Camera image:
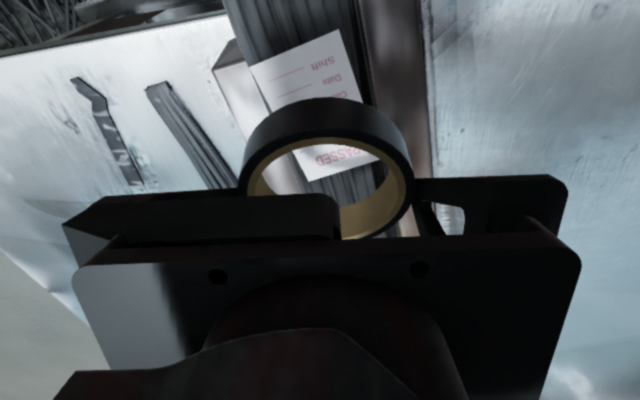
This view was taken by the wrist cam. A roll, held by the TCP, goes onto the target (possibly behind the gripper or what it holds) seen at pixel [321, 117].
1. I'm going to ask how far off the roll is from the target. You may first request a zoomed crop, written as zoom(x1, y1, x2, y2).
zoom(150, 0, 470, 320)
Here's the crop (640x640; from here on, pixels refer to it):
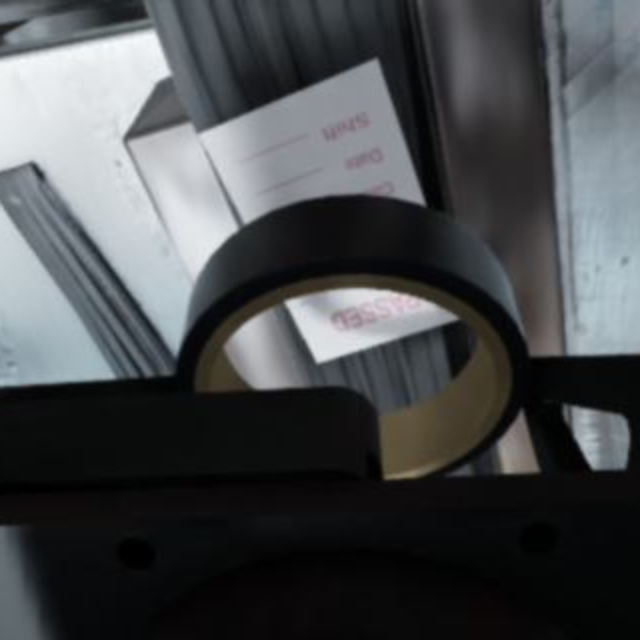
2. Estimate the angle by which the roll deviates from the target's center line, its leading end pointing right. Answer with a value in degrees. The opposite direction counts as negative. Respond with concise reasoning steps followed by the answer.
Leading end at (350, 335)
10 mm back along its center line: (351, 363)
If it were straight, that would be at (350, 358)
The difference has a component of 0.9 px right
At about 3.98 px/mm, that's 0.9 / 3.98 = 0.2 mm
Its back end leans asin(0.2 / 10) = 1° that way, so its leading end points left
So: -1
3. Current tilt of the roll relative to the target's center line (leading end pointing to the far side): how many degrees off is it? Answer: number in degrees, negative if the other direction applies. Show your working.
Leading end at (350, 335)
10 mm back along its center line: (351, 363)
If it were straight, that would be at (350, 358)
The difference has a component of 4.9 px to the far side
At about 3.2 px/mm, that's 4.9 / 3.2 = 1.5 mm
Its back end leans asin(1.5 / 10) = 9° that way, so its leading end points to the near side
So: -9
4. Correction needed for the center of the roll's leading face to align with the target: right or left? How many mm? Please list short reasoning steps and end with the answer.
Leading end at (350, 335), target at (342, 235)
Gap along the axis ≈ 54.3 mm
Pushed straight on, it lands at (350, 240)
Its miss has a component of 7.8 px right
Scale that way ≈ 3.08 px/mm
Offset = 7.8 / 3.08 = 2.5 mm
So: 2.5 mm left
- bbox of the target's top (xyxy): [196, 57, 464, 365]
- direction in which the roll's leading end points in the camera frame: [-0.01, -0.75, 0.66]
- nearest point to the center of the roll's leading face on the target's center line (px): (341, 329)
